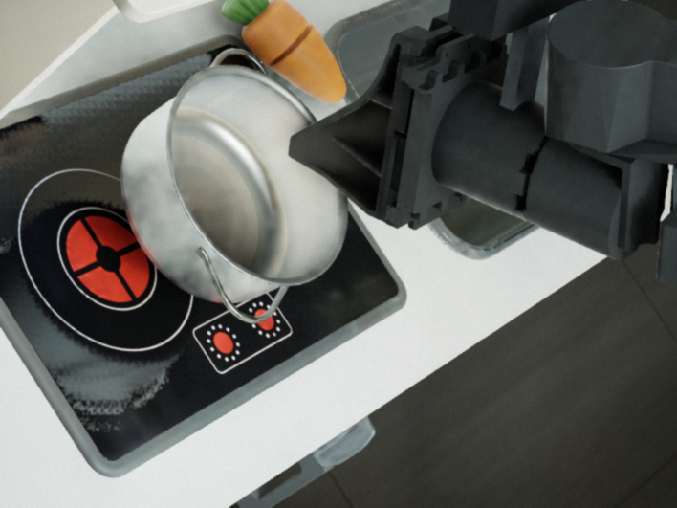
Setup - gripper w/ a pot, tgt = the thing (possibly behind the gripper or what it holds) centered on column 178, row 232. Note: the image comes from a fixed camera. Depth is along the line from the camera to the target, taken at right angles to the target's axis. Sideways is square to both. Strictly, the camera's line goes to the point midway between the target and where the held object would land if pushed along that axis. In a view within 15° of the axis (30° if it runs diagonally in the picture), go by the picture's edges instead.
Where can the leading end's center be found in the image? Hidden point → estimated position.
[197, 209]

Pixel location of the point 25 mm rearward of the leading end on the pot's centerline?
[227, 192]

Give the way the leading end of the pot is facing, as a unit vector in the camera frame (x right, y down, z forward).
[-0.68, 0.34, 0.65]

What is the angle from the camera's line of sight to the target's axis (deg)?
46.3

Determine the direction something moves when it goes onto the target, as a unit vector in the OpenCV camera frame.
[-0.62, 0.47, 0.64]

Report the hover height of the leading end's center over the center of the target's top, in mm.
38

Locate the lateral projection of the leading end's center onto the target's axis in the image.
[218, 198]

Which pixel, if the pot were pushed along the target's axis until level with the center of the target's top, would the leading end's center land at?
[157, 242]

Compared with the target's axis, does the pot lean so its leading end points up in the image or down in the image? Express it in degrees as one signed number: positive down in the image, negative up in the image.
-7.8

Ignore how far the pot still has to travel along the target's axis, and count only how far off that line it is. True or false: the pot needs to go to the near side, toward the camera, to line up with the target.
False
